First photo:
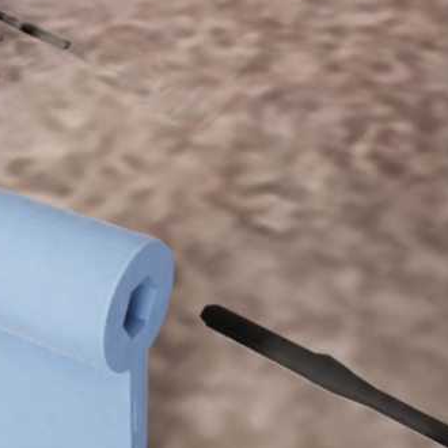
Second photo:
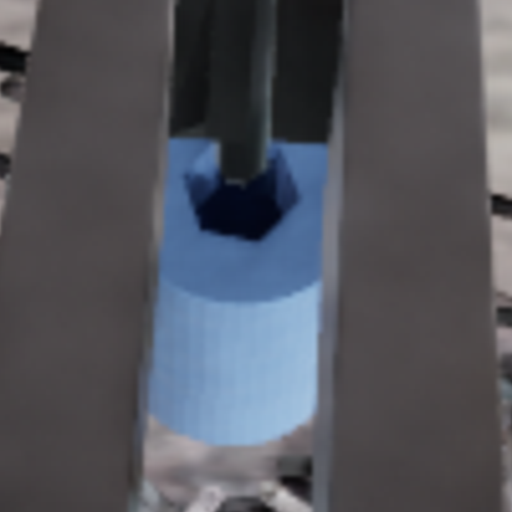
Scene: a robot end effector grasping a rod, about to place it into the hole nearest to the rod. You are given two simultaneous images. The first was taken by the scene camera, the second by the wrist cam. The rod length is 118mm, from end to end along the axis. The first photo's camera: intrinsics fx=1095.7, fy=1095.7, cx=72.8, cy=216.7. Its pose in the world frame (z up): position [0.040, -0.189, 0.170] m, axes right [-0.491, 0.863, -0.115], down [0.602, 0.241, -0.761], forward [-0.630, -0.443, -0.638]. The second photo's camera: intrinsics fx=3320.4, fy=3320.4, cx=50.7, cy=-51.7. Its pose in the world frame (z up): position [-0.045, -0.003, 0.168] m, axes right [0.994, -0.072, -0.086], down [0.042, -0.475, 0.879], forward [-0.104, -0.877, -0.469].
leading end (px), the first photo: (203, 311)
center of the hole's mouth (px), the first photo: (140, 307)
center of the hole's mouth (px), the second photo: (241, 188)
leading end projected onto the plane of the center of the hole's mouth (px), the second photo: (235, 228)
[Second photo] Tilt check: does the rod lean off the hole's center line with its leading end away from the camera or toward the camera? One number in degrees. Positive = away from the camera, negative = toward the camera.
-12
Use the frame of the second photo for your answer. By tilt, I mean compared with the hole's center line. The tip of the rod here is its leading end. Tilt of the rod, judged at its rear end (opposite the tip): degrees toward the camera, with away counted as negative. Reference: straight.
-12°
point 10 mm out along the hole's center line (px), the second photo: (244, 135)
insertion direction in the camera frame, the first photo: [-0.84, -0.27, 0.48]
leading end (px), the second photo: (239, 175)
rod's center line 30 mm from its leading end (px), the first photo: (407, 416)
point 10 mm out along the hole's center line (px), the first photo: (201, 329)
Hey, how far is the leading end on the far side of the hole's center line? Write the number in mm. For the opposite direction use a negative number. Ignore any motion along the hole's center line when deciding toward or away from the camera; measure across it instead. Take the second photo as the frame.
-3.6
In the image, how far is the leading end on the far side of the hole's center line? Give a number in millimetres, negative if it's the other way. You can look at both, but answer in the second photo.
-3.6
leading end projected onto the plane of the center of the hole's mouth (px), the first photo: (139, 288)
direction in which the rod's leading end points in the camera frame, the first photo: [-0.84, -0.43, 0.33]
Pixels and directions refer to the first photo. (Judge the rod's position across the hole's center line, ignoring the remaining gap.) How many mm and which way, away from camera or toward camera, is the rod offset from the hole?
2.5 mm toward the camera.
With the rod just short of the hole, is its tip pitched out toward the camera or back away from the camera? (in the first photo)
Out toward the camera
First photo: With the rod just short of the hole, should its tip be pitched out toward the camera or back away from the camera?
Back away from the camera
